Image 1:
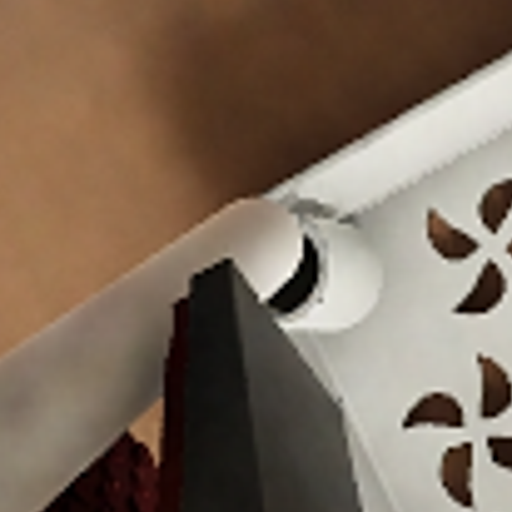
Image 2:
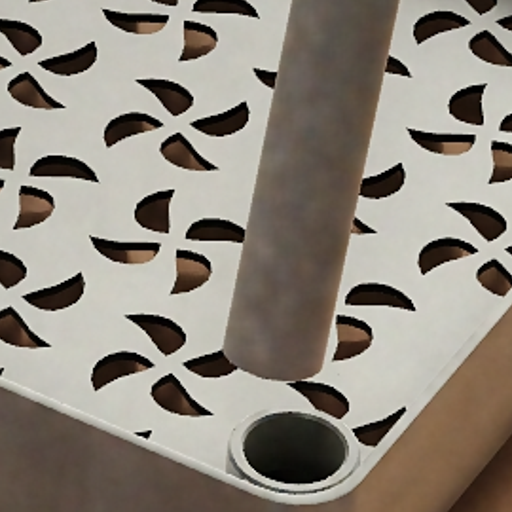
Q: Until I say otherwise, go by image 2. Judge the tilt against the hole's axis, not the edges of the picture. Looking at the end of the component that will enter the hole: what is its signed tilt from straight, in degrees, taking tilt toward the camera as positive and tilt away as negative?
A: 14°
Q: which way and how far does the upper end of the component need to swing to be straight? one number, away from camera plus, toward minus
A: -14°
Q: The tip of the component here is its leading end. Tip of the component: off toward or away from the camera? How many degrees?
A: Toward, 14°
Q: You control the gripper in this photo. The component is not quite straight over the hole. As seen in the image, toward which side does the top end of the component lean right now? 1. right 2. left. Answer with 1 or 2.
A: 1
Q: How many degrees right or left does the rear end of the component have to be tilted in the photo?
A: 6° left.
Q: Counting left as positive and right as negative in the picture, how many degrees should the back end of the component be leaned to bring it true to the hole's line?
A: 6°
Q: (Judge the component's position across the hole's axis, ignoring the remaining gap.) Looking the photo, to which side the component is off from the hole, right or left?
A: Left
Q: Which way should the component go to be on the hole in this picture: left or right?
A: right
